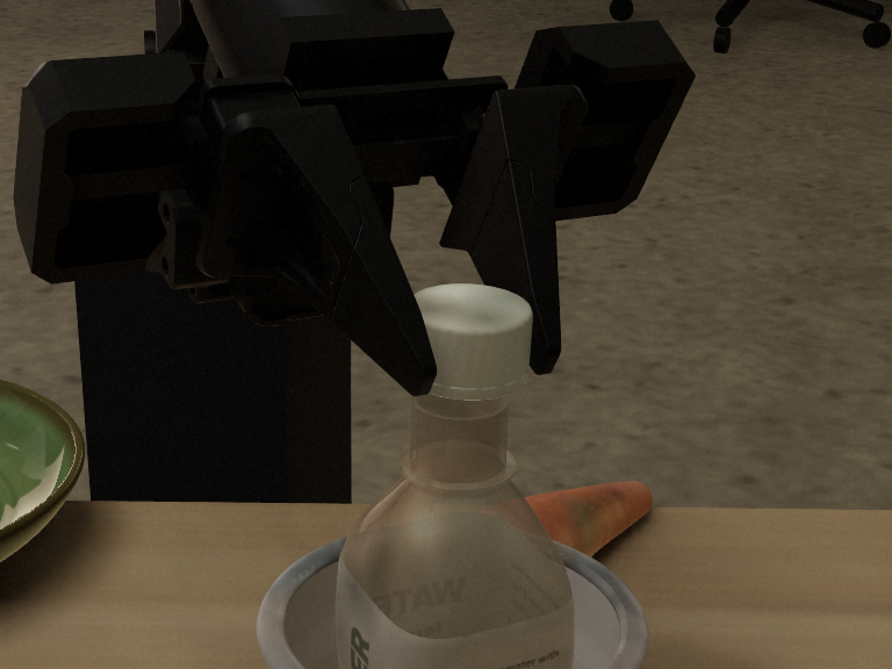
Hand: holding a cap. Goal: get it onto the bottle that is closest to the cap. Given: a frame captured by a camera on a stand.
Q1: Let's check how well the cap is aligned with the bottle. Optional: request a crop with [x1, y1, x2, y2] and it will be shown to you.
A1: [370, 220, 570, 420]
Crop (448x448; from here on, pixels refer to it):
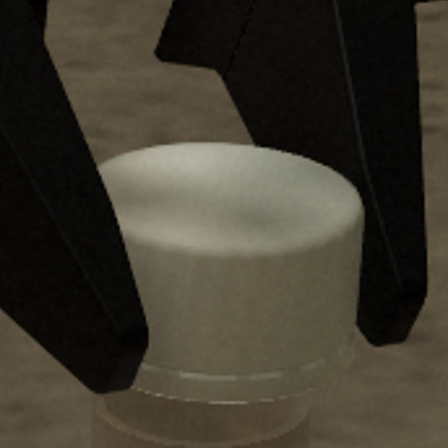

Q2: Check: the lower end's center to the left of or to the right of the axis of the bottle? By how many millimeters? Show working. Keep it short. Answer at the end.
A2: Lower end at (212, 343), bottle at (201, 399)
Gap along the axis ≈ 4.0 mm
Pushed straight on, it lands at (212, 374)
Its miss has a component of 10.2 px to the right
Scale that way ≈ 8.76 px/mm
Offset = 10.2 / 8.76 = 1.2 mm
=> 1.2 mm right

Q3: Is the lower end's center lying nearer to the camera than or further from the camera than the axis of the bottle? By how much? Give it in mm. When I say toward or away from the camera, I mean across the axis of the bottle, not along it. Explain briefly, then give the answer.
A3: Lower end at (212, 343), bottle at (201, 399)
Gap along the axis ≈ 4.0 mm
Pushed straight on, it lands at (212, 374)
Its miss has a component of 24.7 px further from the camera
Scale that way ≈ 3.69 px/mm
Offset = 24.7 / 3.69 = 6.7 mm
=> 6.7 mm further

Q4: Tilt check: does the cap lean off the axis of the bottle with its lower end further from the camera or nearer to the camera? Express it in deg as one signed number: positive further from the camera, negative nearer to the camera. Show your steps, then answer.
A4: Lower end at (212, 343)
10 mm back along its center line: (217, 264)
If it were straight, that would be at (215, 263)
The difference has a component of 0.3 px nearer to the camera
At about 3.44 px/mm, that's 0.3 / 3.44 = 0.1 mm
Its top leans asin(0.1 / 10) = 1° that way, so its lower end points further from the camera
=> +1
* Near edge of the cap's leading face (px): (211, 404)
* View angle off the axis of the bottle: 65°
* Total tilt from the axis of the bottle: 2°
